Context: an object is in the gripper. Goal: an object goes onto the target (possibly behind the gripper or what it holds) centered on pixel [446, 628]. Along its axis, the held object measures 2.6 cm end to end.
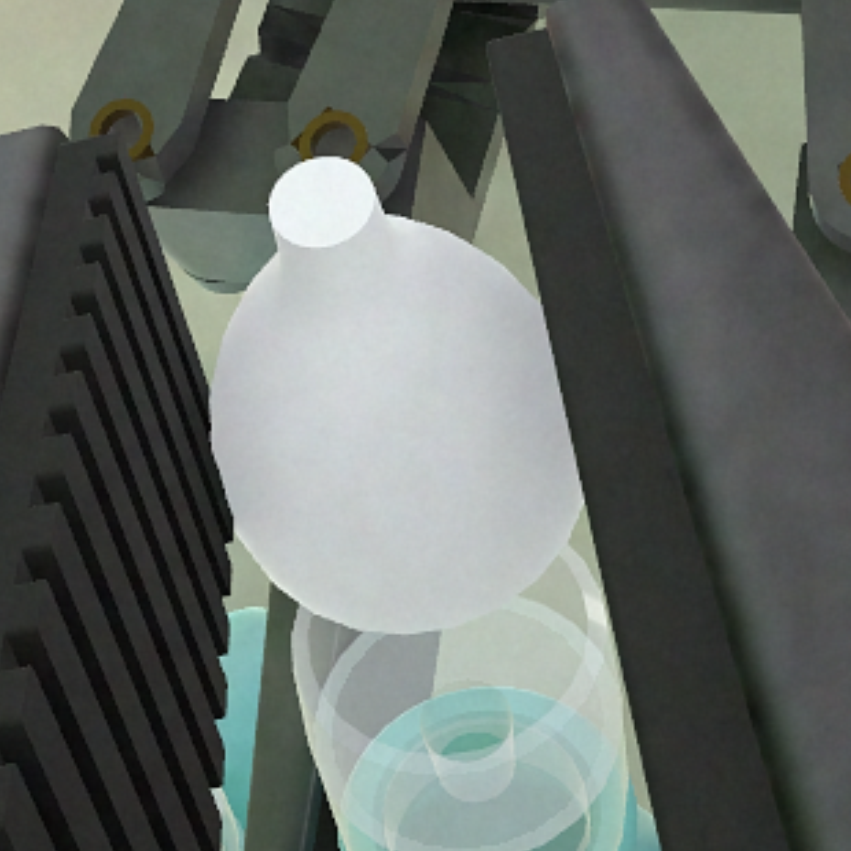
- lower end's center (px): [409, 463]
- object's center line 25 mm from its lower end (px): [327, 213]
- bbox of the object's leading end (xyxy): [230, 304, 593, 638]
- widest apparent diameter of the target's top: 319 px
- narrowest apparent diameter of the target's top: 270 px
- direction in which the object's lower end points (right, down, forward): [0.16, 0.50, 0.85]
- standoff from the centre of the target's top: 16.9 mm
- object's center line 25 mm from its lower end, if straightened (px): [332, 122]
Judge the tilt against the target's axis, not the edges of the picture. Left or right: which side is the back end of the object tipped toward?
Left
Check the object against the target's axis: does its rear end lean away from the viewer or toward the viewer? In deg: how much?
toward, 11.7 degrees
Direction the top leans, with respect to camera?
Toward the camera.
